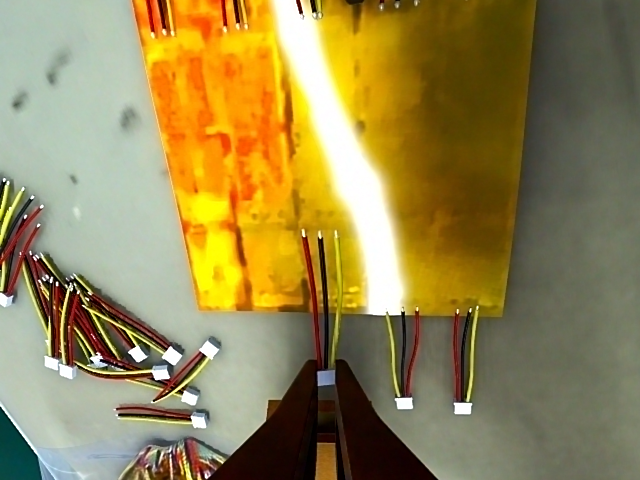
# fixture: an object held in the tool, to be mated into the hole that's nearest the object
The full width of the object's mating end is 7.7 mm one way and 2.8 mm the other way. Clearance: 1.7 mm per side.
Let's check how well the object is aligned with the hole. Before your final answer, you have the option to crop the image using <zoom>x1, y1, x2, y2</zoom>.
<zoom>230, 290, 380, 440</zoom>
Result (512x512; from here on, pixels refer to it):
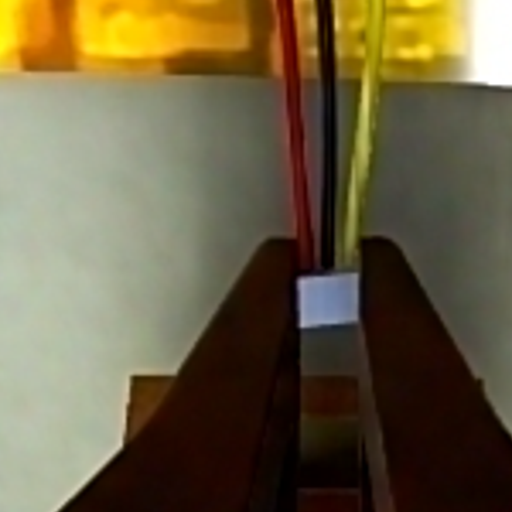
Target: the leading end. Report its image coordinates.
(326, 315)
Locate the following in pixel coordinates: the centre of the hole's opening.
(318, 453)
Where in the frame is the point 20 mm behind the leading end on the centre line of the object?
(330, 141)
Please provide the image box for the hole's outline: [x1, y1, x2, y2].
[259, 419, 378, 487]
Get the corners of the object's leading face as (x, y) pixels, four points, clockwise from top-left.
(289, 306), (358, 299), (363, 324), (293, 331)
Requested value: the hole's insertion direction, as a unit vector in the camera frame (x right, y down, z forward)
[-0.03, 0.80, 0.60]
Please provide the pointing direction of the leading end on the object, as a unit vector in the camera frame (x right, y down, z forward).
[-0.01, 0.89, 0.46]
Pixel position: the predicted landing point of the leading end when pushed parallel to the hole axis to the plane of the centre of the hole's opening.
(320, 403)
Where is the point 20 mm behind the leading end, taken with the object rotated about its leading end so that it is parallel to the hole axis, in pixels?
(335, 172)
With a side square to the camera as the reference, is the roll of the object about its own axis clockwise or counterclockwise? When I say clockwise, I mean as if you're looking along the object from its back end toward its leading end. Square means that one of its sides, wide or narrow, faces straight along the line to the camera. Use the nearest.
counterclockwise
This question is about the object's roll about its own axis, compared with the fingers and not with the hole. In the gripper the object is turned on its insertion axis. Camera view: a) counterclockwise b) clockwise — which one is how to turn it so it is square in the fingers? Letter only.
b
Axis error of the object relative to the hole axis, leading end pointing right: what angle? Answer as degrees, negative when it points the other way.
2
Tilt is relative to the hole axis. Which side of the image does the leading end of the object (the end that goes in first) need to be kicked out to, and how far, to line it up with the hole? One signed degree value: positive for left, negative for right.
2°
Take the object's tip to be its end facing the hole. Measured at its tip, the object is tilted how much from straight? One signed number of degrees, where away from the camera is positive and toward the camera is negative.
-9°
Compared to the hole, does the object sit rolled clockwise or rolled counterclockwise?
counterclockwise
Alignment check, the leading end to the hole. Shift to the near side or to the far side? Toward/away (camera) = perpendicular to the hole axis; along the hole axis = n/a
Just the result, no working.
near side
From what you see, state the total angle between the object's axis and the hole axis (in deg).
10
